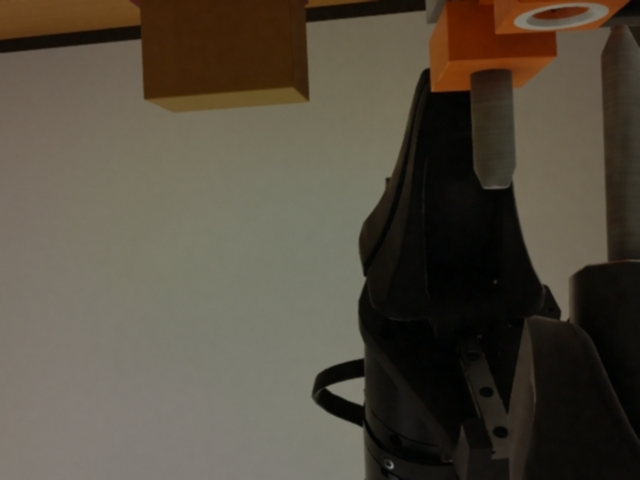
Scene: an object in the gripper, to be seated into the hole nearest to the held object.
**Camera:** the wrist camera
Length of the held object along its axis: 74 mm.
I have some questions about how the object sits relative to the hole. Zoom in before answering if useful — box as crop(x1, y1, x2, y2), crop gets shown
crop(340, 0, 640, 300)
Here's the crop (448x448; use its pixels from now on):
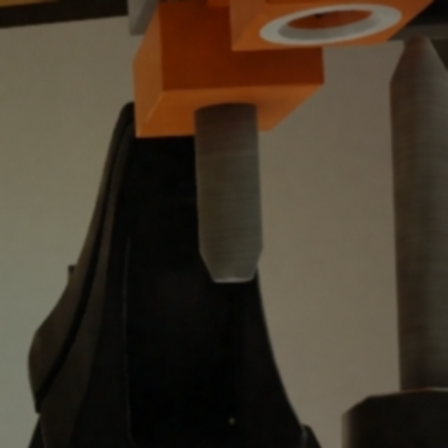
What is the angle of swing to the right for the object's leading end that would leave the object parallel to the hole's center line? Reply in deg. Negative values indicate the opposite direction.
-1
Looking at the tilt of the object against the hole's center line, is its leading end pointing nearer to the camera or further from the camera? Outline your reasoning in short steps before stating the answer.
If it were straight, the object would be seen about 76° from end-on
It's seen about 62° from end-on
Its back end leans 76 - 62 = 14° nearer to the camera, so its leading end points further from the camera
Answer: further
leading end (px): [417, 38]
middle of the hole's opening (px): [329, 25]
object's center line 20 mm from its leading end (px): [424, 214]
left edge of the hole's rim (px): [281, 31]
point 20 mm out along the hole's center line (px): [337, 206]
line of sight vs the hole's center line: 75°
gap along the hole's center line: 2.9 mm
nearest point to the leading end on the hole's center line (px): [330, 51]
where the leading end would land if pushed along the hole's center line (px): [416, 11]
